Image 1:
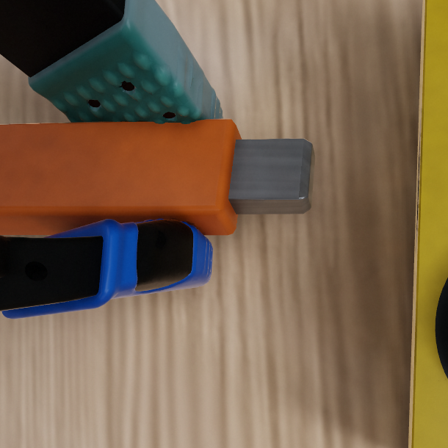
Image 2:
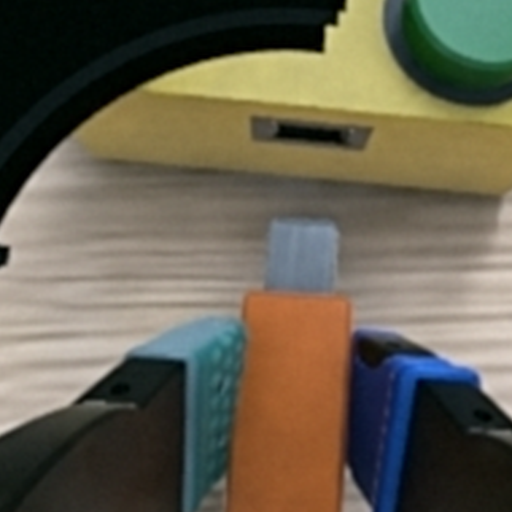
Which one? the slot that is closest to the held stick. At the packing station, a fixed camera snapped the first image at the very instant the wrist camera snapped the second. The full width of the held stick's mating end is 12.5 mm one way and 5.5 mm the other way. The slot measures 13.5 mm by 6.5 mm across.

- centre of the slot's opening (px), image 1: (418, 183)
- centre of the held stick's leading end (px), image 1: (312, 176)
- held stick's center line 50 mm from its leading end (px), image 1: (52, 179)
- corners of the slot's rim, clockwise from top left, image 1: (420, 136), (417, 215), (416, 229), (419, 154)
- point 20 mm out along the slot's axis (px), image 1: (310, 184)
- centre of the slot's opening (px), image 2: (309, 134)
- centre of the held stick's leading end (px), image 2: (304, 221)
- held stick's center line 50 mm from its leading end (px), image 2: (285, 499)
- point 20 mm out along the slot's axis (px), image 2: (301, 231)
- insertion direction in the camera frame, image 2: [0.08, -0.98, 0.17]
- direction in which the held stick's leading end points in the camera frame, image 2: [0.07, -0.98, 0.18]
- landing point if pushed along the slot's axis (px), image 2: (312, 126)
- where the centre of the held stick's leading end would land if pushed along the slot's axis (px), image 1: (419, 175)
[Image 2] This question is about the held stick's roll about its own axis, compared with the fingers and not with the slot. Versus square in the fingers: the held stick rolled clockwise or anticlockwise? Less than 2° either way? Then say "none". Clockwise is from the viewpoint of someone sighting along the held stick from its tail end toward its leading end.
anticlockwise
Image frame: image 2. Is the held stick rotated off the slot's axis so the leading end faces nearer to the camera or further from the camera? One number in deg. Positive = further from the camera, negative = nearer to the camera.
0
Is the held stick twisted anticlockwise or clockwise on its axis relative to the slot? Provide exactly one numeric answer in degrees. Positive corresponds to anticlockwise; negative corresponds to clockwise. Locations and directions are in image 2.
11
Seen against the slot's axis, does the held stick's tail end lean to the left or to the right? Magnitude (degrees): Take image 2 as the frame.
0°
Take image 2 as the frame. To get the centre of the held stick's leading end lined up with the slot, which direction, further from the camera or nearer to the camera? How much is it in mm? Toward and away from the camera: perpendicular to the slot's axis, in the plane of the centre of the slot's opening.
further, 4.5 mm
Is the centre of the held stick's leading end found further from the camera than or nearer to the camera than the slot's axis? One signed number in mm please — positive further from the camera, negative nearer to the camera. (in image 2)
-4.5
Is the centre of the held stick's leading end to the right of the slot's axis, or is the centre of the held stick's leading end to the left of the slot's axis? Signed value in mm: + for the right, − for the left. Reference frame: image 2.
0.5
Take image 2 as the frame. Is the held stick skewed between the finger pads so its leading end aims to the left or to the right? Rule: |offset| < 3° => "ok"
ok
